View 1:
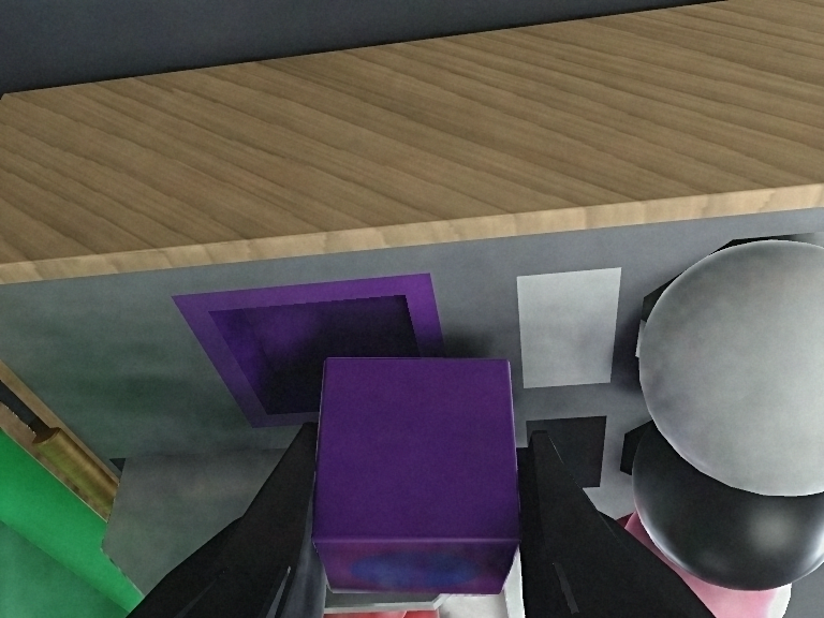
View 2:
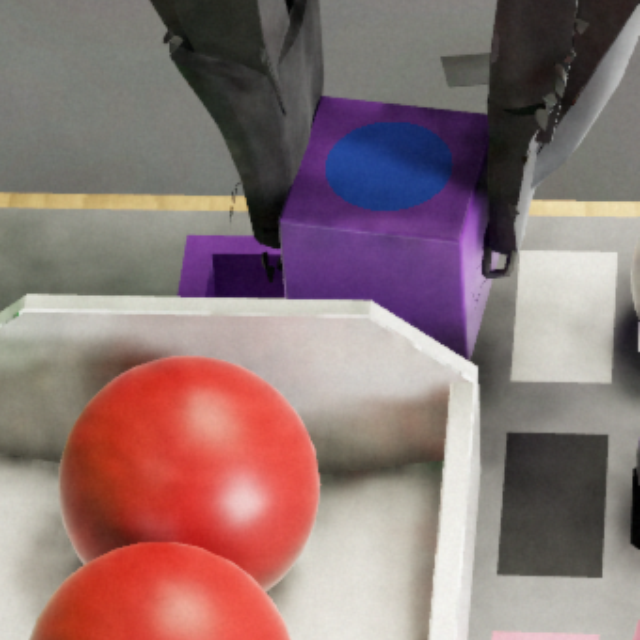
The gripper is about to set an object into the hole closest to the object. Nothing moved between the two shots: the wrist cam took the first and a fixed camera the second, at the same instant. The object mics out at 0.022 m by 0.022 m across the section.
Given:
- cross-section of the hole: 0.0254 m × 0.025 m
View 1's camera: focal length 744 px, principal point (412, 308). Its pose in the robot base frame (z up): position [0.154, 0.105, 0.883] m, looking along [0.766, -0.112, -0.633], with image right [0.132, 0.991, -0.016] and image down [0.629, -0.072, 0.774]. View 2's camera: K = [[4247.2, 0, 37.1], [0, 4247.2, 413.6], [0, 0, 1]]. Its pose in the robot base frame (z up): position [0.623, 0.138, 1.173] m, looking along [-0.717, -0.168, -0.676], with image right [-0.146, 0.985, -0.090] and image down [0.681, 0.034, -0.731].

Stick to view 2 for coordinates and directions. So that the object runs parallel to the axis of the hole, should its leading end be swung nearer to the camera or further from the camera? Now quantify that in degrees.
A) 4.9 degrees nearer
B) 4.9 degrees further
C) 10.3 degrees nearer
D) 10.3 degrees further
A
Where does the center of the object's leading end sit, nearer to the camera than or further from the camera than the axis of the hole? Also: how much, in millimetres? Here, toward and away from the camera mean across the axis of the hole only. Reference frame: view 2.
2.8 mm nearer
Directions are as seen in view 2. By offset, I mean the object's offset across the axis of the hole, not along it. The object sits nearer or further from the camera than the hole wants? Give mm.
Nearer, 2.8 mm.
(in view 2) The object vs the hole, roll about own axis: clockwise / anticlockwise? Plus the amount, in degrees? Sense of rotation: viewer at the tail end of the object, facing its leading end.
7.4 degrees clockwise
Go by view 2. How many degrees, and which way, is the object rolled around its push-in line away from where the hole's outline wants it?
7.4° clockwise.
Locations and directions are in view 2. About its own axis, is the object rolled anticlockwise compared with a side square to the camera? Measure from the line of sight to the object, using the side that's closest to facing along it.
No
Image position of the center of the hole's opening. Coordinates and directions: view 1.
(329, 361)
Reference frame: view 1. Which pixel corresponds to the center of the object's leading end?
(416, 398)
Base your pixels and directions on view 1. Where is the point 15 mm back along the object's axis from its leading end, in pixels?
(415, 510)
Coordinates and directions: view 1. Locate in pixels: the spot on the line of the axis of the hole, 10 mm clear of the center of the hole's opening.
(322, 425)
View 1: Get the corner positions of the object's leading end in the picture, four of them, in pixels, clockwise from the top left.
(323, 354), (509, 355), (493, 434), (339, 433)
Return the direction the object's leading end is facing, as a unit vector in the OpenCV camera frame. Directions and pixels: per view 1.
[0.01, -0.83, 0.56]
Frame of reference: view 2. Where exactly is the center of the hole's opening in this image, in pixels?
(303, 321)
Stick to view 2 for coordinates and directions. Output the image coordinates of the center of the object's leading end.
(397, 294)
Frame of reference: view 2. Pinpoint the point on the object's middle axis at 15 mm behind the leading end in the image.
(391, 207)
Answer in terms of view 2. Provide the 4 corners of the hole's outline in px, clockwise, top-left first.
(212, 252), (414, 257), (397, 393), (188, 386)
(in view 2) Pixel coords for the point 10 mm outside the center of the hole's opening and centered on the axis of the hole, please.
(299, 259)
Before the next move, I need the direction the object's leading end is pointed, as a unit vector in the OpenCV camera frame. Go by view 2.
[0.11, 0.67, 0.73]
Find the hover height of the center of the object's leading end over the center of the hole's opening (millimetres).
6.0
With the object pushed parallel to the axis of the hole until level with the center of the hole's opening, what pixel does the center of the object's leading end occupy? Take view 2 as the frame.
(398, 331)
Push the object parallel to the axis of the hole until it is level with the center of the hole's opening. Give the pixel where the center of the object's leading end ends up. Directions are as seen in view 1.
(417, 361)
